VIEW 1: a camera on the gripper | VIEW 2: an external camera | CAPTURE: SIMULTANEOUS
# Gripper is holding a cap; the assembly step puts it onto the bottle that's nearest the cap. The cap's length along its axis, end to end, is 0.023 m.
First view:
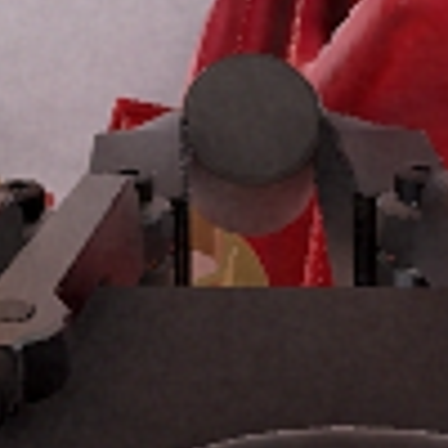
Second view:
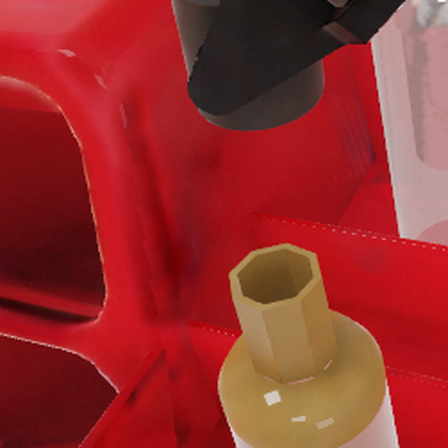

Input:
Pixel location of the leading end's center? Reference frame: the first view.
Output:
(248, 173)
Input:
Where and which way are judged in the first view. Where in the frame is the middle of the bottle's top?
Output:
(187, 244)
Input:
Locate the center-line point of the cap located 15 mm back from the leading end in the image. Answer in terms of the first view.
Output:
(250, 136)
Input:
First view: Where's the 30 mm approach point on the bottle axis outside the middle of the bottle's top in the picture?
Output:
(187, 172)
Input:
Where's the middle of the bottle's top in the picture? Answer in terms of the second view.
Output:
(275, 276)
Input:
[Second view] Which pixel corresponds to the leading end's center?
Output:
(260, 95)
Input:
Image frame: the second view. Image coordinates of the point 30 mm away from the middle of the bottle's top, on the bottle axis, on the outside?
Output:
(239, 141)
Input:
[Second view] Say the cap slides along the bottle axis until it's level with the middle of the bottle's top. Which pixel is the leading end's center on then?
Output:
(294, 239)
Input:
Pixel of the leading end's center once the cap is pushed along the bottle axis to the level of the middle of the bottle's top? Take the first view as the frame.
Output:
(241, 250)
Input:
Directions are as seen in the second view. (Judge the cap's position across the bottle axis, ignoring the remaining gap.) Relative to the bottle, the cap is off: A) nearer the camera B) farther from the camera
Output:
B
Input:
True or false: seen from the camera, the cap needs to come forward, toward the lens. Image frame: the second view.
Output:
True
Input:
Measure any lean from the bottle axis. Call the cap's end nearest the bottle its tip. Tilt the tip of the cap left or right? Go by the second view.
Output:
Right
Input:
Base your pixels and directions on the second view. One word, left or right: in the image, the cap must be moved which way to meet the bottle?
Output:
left
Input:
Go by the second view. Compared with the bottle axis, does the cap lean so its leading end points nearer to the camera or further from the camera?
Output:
further
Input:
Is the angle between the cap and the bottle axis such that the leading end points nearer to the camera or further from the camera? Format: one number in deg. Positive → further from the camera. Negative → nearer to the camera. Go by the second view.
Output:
+2
